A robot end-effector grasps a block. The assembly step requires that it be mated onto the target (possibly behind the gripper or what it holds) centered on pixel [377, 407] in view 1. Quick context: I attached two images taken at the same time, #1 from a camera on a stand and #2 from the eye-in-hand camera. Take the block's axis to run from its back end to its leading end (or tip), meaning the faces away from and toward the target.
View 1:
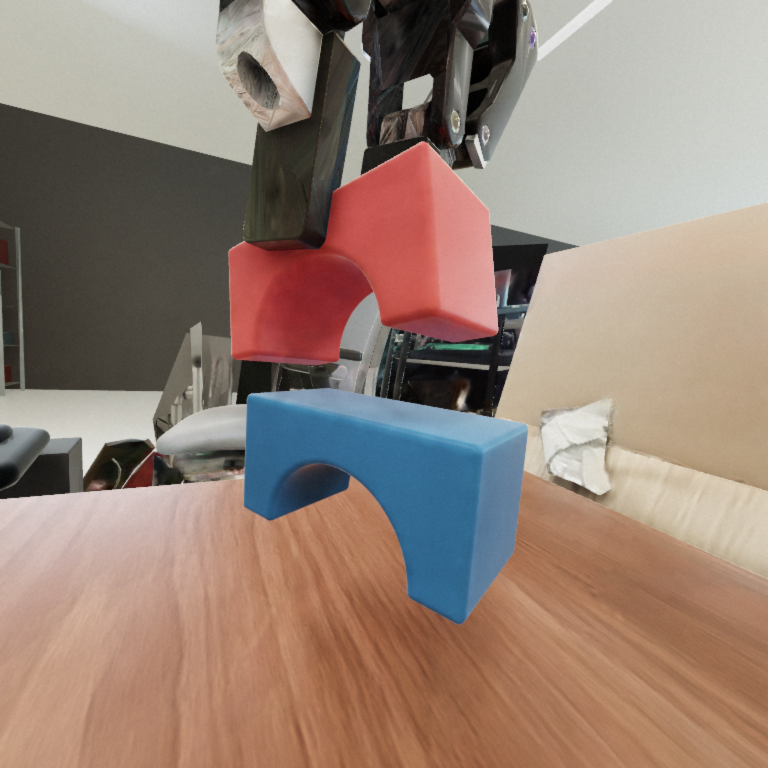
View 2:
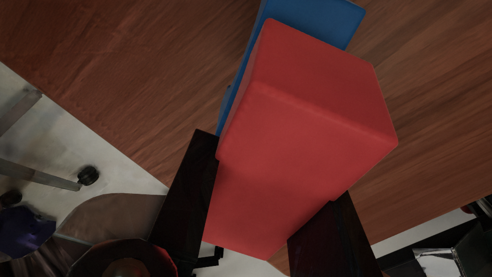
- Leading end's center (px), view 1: (355, 348)
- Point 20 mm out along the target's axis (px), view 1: (384, 318)
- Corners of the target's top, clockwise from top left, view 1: (244, 393), (328, 387), (531, 423), (481, 448)
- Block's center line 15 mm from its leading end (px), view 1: (352, 287)
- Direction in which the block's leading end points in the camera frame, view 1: [0.06, 1.00, -0.06]
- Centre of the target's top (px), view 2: (280, 84)
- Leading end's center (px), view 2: (271, 123)
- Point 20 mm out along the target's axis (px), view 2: (286, 113)
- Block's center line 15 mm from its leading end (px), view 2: (267, 158)
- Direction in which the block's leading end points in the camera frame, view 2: [0.14, -0.68, 0.72]
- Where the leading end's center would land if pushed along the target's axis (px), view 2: (269, 104)
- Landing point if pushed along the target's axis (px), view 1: (352, 401)

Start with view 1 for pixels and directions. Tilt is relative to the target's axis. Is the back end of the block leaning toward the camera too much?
No

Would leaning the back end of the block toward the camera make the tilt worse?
No

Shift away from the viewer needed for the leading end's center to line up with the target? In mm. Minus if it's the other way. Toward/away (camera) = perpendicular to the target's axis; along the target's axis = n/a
-5.6

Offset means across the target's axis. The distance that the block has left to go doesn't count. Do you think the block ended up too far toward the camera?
No

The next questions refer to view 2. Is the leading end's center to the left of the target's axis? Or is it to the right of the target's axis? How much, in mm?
4.9 mm left

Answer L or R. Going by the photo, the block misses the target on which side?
L

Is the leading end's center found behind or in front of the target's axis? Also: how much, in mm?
6.7 mm behind
